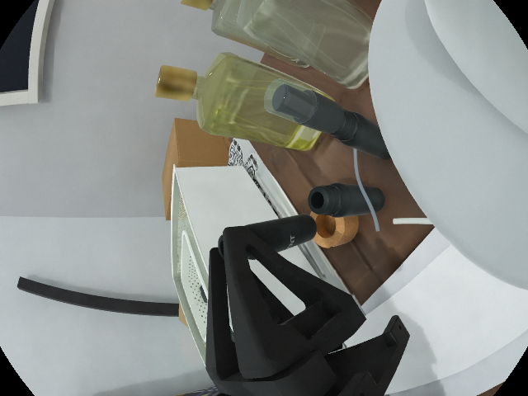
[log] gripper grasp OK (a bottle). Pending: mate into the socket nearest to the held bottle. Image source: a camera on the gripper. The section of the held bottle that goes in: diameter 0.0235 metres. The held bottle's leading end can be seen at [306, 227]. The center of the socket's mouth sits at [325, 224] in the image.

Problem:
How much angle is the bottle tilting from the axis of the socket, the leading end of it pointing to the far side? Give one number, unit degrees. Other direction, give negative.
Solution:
7
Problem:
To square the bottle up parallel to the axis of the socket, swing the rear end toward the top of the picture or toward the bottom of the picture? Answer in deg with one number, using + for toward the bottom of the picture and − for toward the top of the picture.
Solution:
-5
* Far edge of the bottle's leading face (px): [296, 228]
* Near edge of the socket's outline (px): [335, 223]
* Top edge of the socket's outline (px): [323, 211]
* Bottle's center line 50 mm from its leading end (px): [263, 239]
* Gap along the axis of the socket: 23.4 mm
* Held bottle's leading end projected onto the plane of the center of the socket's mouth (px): [323, 224]
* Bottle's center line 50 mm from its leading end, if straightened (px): [257, 232]
